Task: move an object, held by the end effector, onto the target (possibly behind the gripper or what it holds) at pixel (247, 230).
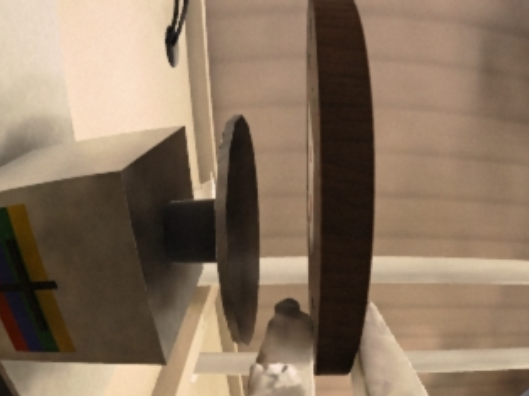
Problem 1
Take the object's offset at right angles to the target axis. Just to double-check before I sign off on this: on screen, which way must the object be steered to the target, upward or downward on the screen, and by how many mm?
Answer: Downward, 16.2 mm
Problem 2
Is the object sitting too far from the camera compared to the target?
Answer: Yes
